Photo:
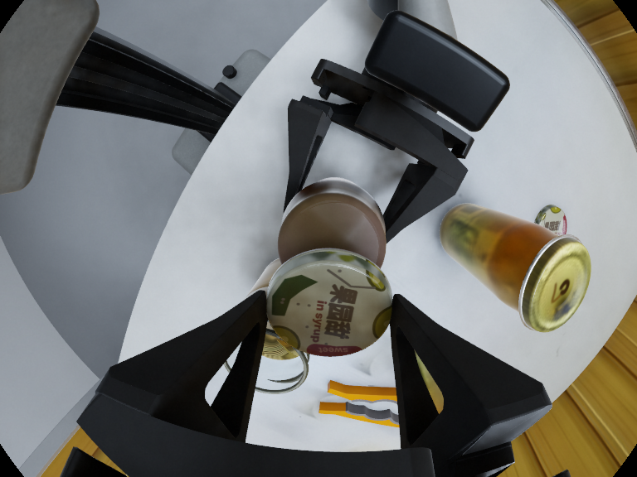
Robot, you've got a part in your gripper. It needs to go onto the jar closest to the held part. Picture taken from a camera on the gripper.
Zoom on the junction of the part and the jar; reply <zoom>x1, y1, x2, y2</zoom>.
<zoom>230, 150, 470, 390</zoom>
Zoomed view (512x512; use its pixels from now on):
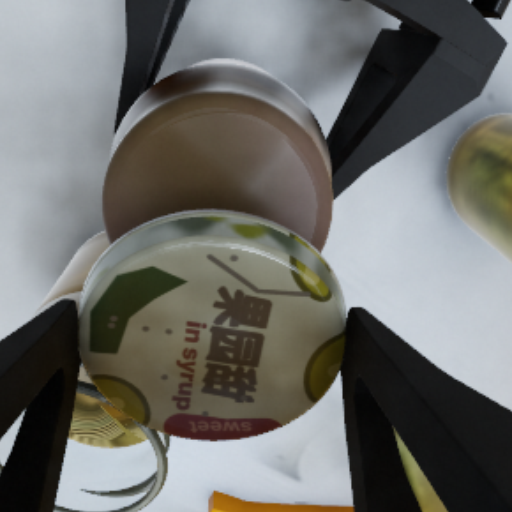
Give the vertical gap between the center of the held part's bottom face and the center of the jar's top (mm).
8.4
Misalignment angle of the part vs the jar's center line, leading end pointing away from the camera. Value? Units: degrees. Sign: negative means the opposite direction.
-8.9
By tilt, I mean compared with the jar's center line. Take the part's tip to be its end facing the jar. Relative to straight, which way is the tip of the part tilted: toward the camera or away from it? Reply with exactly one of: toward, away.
toward
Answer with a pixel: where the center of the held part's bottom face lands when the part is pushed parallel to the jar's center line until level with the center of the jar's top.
(213, 310)
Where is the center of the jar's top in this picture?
(216, 215)
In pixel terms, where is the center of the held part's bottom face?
(212, 327)
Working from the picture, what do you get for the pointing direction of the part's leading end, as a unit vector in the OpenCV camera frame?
[0.06, -0.40, 0.91]
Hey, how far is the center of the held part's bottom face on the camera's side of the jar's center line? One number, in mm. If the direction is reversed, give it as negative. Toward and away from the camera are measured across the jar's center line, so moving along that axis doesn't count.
-23.2
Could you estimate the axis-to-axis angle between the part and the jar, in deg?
8.9
